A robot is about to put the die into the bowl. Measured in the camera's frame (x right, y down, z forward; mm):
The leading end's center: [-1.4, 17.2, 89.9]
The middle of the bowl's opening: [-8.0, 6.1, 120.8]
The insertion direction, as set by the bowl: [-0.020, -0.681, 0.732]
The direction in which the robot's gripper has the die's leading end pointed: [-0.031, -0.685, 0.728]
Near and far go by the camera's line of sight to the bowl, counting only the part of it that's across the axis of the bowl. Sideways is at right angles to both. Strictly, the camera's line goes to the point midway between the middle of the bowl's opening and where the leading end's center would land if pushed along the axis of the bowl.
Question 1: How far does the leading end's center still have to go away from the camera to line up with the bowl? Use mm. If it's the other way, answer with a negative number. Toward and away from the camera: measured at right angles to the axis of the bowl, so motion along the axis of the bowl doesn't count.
13.1
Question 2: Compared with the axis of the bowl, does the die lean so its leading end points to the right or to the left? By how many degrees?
left, 1°
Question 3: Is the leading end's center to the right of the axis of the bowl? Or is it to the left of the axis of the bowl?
right
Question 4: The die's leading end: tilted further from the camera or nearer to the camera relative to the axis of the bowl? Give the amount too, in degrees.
0°
